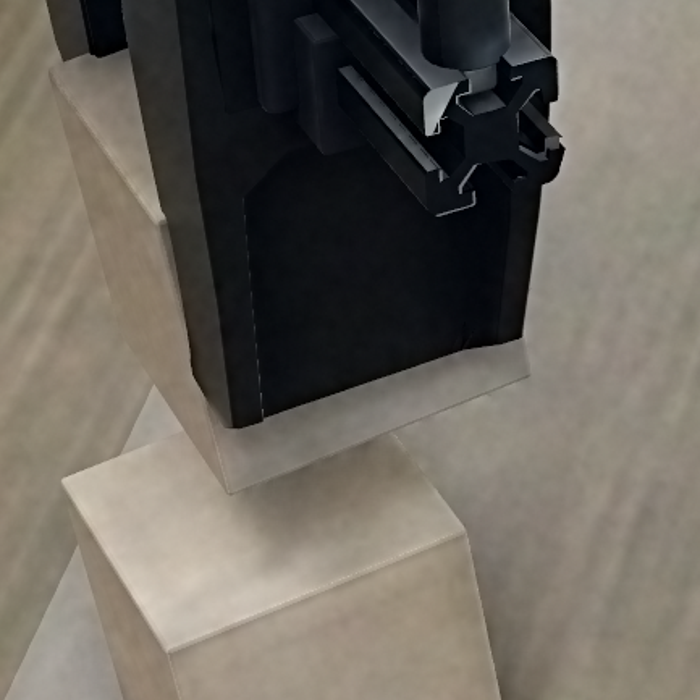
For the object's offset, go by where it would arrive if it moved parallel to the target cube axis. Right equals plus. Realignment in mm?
-9 mm
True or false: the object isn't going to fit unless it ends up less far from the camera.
True
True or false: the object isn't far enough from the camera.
False
